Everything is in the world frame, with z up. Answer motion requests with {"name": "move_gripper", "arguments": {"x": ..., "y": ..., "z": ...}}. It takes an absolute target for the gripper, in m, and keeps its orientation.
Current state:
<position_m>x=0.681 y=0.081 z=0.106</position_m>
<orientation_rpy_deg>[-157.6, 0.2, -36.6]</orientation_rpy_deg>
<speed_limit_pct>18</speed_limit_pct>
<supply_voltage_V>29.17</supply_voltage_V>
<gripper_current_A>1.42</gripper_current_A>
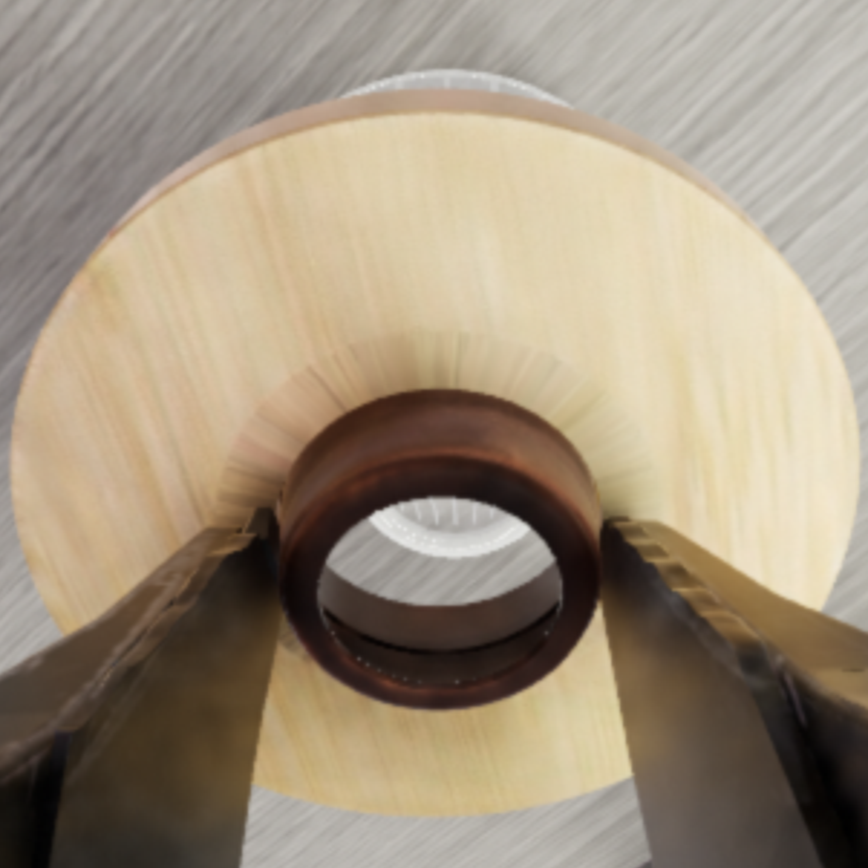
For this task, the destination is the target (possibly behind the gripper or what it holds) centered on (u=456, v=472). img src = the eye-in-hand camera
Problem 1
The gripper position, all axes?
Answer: x=0.681 y=0.081 z=0.106
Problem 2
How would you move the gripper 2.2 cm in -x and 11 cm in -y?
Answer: {"name": "move_gripper", "arguments": {"x": 0.659, "y": -0.029, "z": 0.106}}
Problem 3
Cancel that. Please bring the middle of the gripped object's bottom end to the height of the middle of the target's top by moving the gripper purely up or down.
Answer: {"name": "move_gripper", "arguments": {"x": 0.681, "y": 0.081, "z": 0.102}}
